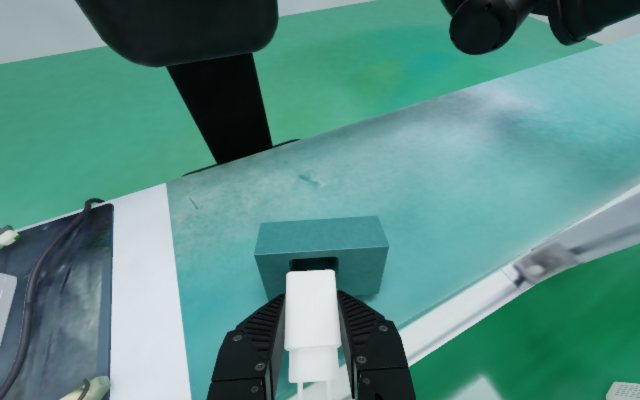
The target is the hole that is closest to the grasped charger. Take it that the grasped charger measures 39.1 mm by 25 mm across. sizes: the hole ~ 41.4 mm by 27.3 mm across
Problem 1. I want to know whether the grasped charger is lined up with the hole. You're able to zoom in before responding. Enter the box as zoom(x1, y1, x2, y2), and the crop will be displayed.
zoom(220, 210, 410, 400)
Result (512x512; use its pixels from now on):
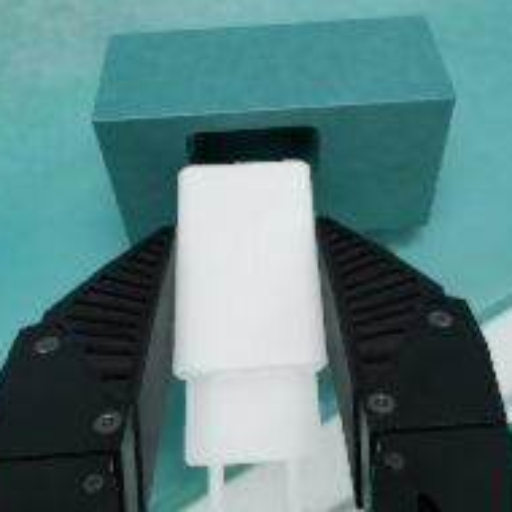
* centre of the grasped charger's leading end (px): (244, 175)
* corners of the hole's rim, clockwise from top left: (183, 133), (320, 124), (319, 178), (193, 187)
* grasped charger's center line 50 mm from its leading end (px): (251, 364)
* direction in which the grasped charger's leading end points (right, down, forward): [-0.06, -0.81, 0.58]
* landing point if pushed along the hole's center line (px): (244, 163)
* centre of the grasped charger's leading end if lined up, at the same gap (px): (254, 168)
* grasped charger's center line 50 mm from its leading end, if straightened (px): (249, 348)

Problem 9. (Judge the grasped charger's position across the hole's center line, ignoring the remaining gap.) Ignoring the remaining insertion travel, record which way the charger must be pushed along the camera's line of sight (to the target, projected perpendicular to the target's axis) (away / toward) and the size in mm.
Toward, 2.9 mm

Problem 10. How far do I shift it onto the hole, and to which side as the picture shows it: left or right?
3.2 mm to the right

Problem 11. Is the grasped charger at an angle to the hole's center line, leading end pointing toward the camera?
yes

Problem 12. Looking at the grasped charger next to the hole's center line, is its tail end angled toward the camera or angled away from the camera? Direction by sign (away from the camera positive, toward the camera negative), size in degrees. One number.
18
